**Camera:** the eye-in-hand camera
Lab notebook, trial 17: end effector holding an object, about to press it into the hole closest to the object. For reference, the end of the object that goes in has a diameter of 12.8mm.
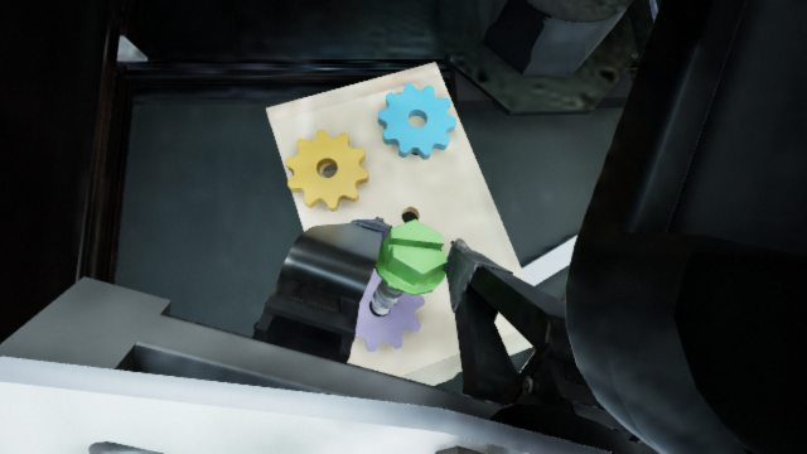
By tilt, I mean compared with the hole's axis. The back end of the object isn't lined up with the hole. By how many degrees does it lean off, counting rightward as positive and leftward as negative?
+15°
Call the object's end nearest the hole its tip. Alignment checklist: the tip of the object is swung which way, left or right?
left
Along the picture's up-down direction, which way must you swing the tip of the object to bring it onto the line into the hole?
Upward
